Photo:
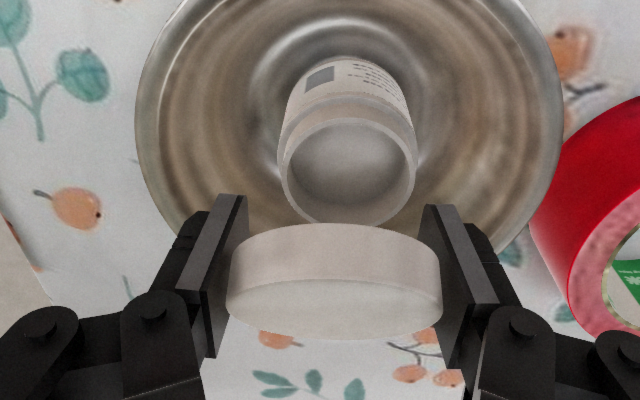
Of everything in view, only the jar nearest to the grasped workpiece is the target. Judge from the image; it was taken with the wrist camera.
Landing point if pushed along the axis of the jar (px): x=335, y=180

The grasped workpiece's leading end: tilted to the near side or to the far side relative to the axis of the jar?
Near side

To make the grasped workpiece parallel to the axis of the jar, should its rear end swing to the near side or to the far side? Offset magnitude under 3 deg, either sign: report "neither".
Near side
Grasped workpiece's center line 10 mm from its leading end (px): x=333, y=307

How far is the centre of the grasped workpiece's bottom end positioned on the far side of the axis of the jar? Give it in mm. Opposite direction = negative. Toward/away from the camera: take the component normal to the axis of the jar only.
0.5
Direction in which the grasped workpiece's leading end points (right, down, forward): [0.04, -0.87, 0.49]
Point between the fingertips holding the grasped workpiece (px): x=334, y=231
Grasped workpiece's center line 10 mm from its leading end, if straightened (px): x=334, y=297
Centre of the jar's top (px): x=347, y=179
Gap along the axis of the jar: 40.6 mm
